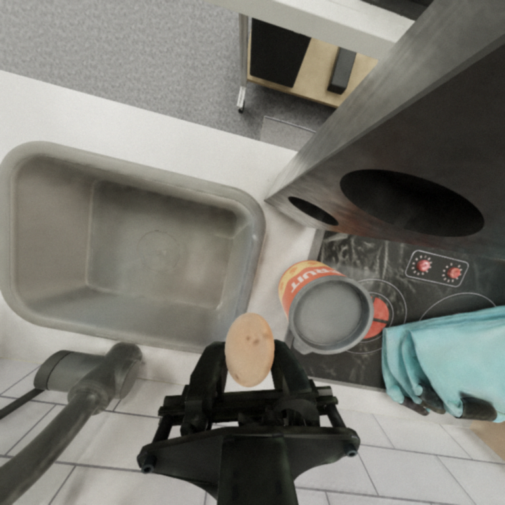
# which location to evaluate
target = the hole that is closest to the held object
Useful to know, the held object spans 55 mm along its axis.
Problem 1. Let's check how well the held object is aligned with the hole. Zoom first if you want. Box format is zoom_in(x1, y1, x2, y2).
zoom_in(150, 180, 450, 480)
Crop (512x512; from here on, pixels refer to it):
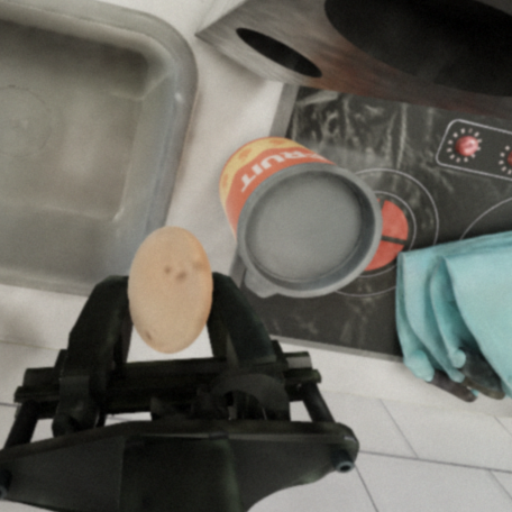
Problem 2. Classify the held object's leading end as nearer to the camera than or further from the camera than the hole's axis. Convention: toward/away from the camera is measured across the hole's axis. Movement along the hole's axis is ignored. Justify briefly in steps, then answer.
Leading end at [172, 229], hole at [277, 53]
Gap along the axis ≈ 81.0 mm
Pushed straight in, it lands at [276, 60]
Its miss has a component of 7.0 px further from the camera
Scale that way ≈ 0.57 px/mm
Offset = 7.0 / 0.57 = 12.3 mm
Final answer: Further
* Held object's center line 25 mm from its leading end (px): [170, 282]
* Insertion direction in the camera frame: [0.50, -0.85, -0.14]
